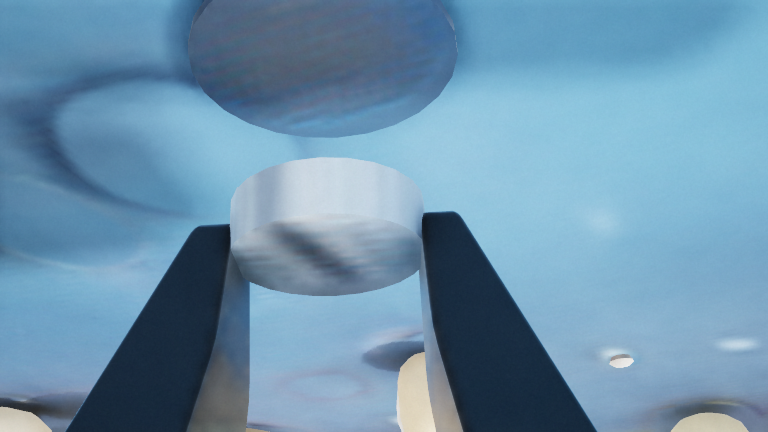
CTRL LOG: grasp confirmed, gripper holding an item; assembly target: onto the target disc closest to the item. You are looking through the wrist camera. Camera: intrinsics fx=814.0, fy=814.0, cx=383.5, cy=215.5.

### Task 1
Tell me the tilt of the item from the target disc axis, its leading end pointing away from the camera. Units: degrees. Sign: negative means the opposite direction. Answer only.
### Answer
-1
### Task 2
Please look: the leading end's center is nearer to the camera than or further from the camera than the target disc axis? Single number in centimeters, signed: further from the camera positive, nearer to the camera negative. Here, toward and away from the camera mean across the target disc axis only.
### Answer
0.19
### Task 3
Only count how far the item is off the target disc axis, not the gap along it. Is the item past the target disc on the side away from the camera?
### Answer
Yes
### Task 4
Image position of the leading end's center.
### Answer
(328, 207)
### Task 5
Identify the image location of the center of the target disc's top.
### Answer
(324, 63)
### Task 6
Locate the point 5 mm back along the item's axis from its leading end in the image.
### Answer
(329, 251)
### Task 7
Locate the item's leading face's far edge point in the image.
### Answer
(329, 248)
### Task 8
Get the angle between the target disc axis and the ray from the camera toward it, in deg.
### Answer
51
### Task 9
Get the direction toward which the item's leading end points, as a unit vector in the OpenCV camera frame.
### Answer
[-0.05, -0.89, 0.46]
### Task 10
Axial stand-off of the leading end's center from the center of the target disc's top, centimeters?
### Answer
1.74 cm
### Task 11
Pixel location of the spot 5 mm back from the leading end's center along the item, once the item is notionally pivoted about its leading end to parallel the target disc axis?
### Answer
(329, 250)
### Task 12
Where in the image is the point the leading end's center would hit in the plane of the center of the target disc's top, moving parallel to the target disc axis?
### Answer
(325, 74)
